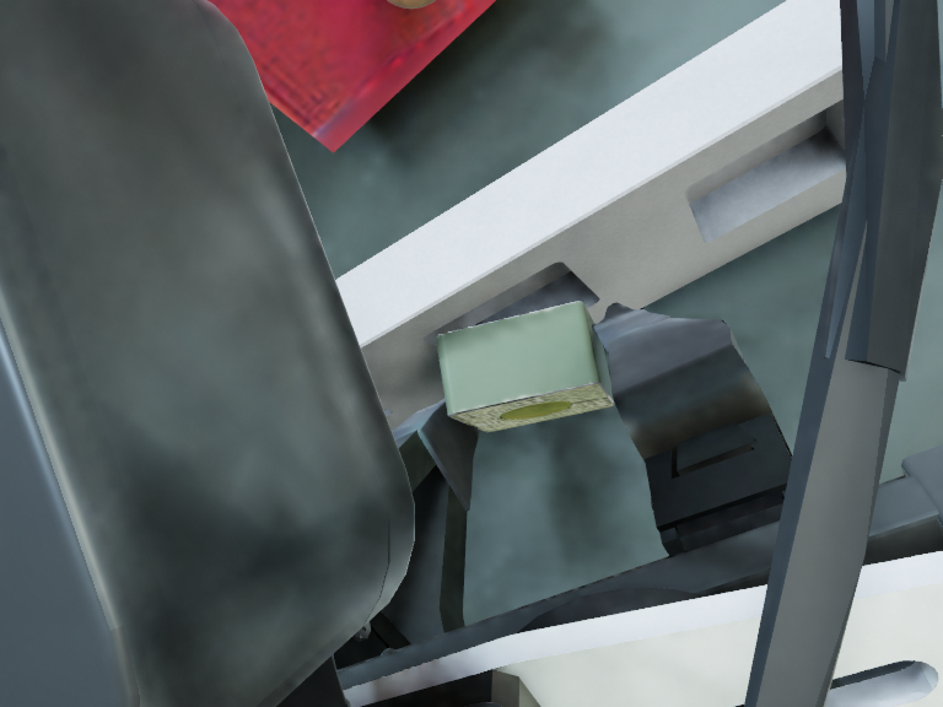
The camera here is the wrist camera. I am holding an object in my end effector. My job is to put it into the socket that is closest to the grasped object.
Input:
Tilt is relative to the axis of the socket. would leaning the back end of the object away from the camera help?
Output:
no

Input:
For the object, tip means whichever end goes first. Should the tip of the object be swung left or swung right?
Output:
It should be swung left.
